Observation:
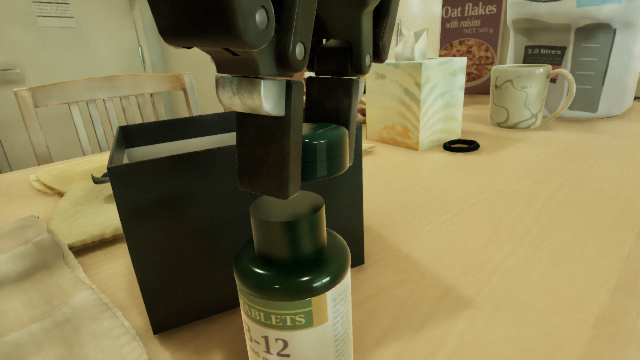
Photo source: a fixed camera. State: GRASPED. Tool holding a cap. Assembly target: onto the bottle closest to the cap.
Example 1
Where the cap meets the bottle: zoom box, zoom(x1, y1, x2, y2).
zoom(190, 80, 380, 270)
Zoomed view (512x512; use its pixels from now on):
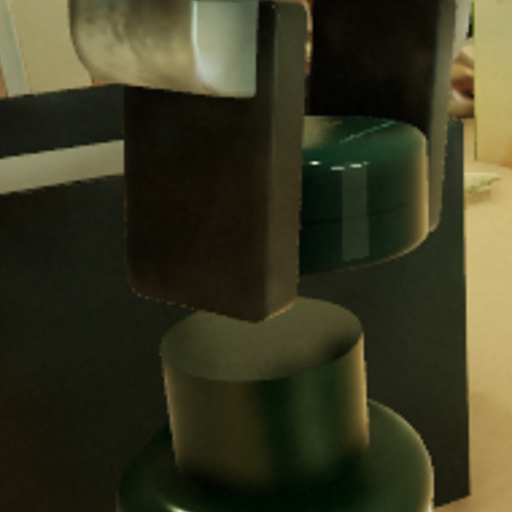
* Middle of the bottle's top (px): (261,334)
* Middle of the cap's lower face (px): (292,240)
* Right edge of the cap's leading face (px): (426,230)
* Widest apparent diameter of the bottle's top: 202 px
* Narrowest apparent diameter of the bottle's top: 82 px
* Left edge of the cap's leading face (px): (156,250)
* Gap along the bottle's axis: 15.4 mm
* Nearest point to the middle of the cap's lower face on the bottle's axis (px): (252,239)
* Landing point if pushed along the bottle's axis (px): (300,336)
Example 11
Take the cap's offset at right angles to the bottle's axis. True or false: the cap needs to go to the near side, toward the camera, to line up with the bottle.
False
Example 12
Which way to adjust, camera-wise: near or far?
Far.
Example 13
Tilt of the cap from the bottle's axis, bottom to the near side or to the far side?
Near side
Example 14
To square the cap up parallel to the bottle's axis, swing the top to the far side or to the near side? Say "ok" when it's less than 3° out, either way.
Near side
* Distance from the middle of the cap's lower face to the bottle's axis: 6.2 mm
